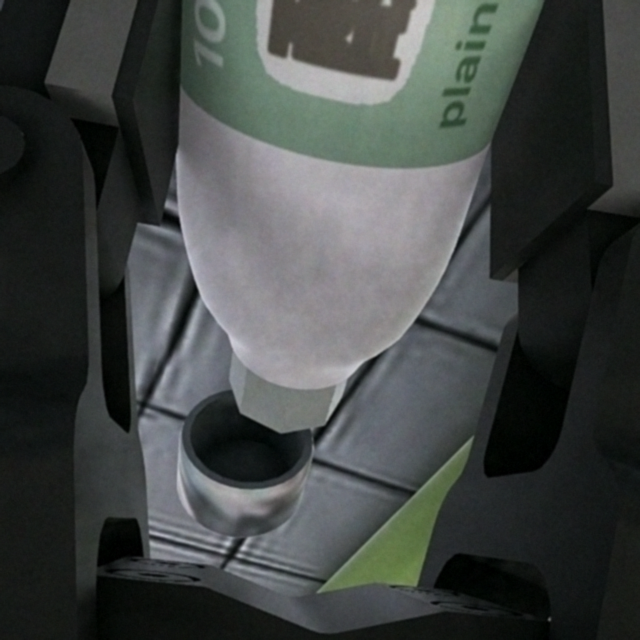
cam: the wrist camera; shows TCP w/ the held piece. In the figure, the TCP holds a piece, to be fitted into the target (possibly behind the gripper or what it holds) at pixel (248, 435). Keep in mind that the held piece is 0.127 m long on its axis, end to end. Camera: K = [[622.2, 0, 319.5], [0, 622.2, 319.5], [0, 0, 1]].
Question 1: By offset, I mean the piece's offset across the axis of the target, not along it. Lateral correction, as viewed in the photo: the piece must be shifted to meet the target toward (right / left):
Left
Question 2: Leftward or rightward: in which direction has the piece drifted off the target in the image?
Rightward
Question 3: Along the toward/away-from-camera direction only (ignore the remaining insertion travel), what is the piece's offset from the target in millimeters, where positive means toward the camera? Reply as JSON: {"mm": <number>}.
{"mm": -0.9}
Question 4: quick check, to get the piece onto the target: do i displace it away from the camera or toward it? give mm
toward the camera, 0.9 mm
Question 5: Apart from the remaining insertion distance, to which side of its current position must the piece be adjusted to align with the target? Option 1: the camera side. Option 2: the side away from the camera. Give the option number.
1
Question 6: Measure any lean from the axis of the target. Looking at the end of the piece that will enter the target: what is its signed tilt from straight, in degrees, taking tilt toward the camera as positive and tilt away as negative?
-3.8°
